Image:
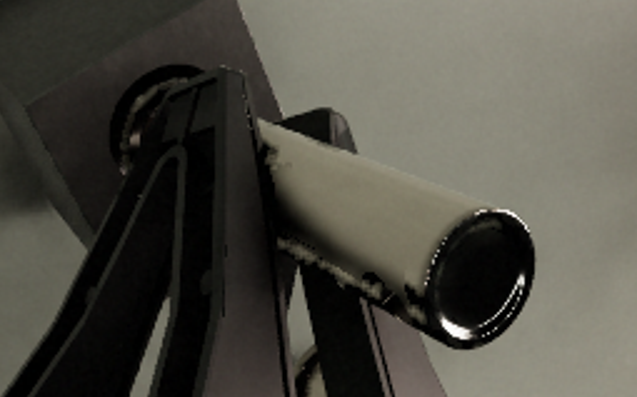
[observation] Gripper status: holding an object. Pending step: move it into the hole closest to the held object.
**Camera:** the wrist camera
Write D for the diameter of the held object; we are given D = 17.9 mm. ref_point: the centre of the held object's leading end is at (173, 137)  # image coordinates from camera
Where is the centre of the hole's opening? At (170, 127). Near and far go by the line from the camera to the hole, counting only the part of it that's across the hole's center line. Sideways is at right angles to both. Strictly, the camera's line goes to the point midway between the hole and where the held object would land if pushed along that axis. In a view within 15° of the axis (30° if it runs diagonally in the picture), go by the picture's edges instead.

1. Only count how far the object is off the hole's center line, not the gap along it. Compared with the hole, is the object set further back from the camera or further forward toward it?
Further forward

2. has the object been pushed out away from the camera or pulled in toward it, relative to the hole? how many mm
pulled in toward the camera, 3.7 mm
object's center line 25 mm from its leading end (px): (262, 178)
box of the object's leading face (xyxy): [118, 77, 224, 195]
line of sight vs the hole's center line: 32°
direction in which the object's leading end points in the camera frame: [-0.46, -0.20, 0.86]
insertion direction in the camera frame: [-0.42, -0.33, 0.85]
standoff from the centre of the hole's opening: 0.0081 m
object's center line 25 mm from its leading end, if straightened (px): (253, 203)
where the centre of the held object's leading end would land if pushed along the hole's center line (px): (151, 119)
